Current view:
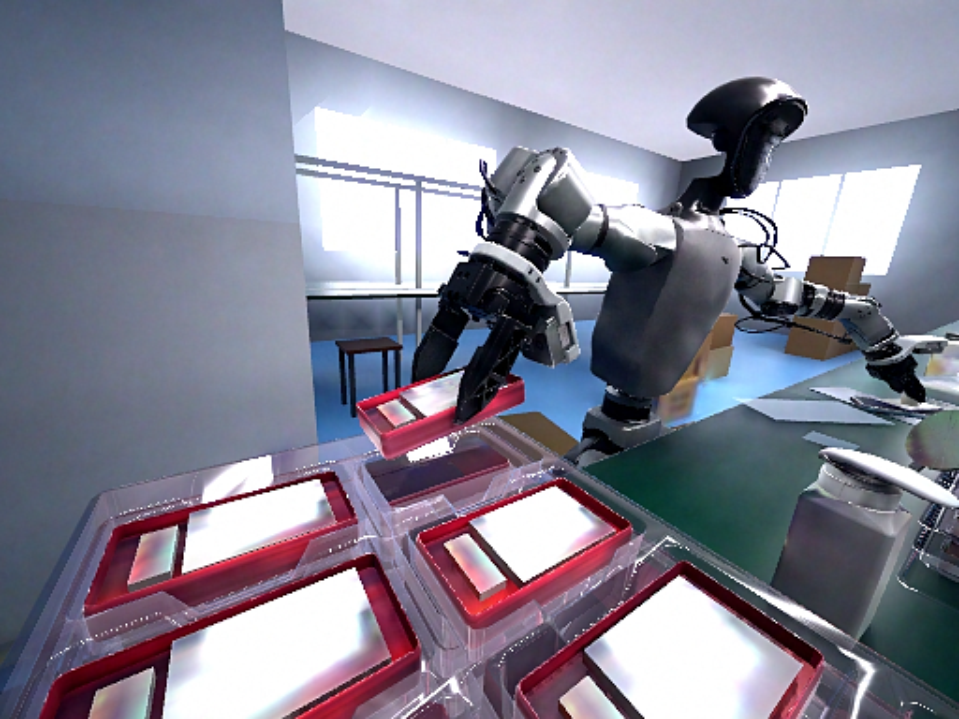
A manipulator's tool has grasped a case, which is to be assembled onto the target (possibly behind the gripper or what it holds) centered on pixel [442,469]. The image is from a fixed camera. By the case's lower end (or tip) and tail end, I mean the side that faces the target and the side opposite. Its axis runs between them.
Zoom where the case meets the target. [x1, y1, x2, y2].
[230, 270, 530, 570]
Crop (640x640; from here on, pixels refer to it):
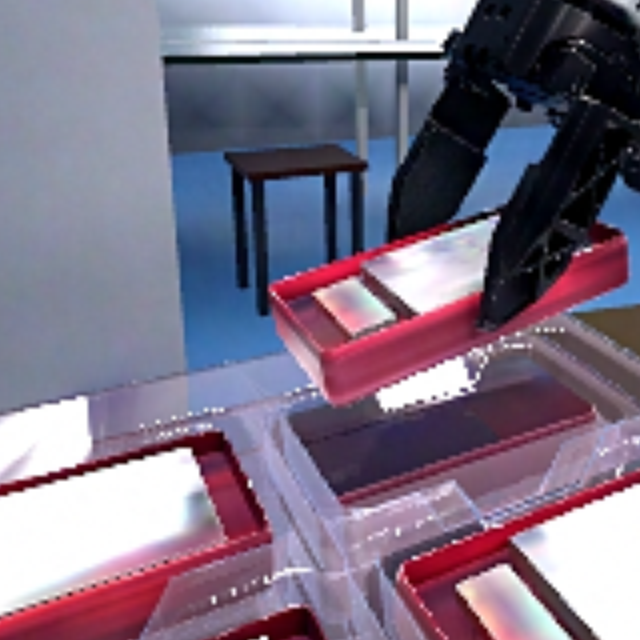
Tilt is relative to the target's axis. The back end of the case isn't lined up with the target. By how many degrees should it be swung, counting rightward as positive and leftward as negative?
+9°
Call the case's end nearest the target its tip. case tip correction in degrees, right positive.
-9
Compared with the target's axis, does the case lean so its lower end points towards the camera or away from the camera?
away
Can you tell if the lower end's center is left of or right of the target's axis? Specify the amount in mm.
right, 0.8 mm
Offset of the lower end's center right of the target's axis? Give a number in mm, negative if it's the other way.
0.8
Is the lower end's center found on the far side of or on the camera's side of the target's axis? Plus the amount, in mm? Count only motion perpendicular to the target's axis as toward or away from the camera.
Can't tell exactly from this view: somewhere between 8.0 mm to the camera's side and 4.0 mm to the far side. I'd look again from closer, or from another side.
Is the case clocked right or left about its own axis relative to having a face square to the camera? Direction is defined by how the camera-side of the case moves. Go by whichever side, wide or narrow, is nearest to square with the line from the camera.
right
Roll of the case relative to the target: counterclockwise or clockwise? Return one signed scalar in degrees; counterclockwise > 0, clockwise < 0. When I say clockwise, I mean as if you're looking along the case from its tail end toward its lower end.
0
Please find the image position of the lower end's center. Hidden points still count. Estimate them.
[457, 308]
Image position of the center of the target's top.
[453, 427]
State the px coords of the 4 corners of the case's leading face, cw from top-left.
[276, 334], [543, 235], [633, 283], [335, 413]
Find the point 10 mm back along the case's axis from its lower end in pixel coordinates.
[454, 283]
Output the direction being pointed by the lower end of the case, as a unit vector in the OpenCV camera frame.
[0.10, 0.93, 0.36]
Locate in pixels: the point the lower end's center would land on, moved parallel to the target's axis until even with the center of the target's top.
[455, 430]
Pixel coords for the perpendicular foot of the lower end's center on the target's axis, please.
[455, 306]
